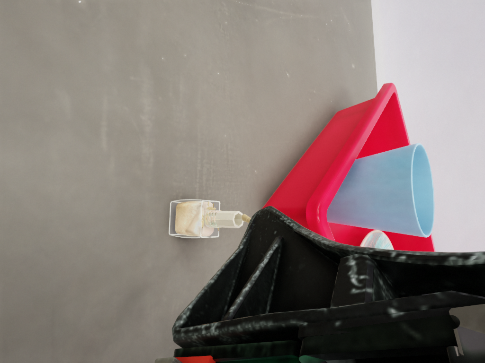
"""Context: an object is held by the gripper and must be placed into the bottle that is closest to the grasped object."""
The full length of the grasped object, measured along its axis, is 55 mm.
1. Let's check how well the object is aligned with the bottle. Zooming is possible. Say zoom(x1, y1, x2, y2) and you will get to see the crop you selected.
zoom(200, 170, 300, 270)
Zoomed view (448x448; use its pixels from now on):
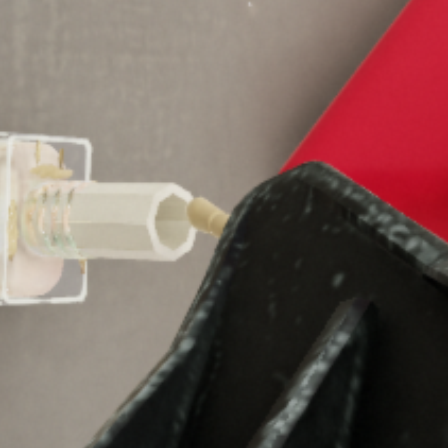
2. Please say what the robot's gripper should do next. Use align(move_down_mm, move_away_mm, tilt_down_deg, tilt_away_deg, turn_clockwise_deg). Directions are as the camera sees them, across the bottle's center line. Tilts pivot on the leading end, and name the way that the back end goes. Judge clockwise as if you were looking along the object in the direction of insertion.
align(2.0, -0.1, -13, 24, 0)
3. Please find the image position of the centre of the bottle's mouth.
(173, 222)
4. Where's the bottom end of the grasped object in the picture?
(190, 208)
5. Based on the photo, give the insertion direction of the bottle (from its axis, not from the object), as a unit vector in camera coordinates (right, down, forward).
[-0.75, 0.07, 0.66]
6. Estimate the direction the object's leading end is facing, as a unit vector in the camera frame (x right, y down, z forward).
[-0.41, -0.12, 0.91]
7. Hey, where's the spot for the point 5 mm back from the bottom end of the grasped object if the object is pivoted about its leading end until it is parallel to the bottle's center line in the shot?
(216, 209)
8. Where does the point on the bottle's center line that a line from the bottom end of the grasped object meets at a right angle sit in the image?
(189, 222)
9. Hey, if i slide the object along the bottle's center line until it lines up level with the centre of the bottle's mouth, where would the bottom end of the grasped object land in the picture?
(174, 208)
